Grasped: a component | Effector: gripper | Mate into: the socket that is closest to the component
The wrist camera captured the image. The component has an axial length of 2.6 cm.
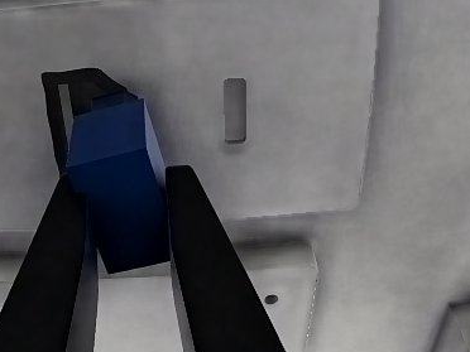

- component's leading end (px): (126, 131)
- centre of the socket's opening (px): (89, 125)
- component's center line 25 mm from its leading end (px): (126, 210)
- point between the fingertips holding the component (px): (122, 184)
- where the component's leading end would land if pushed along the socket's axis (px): (126, 124)
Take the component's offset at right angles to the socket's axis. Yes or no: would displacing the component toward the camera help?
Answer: No
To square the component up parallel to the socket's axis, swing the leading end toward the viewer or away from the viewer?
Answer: toward
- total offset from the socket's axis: 7.0 mm
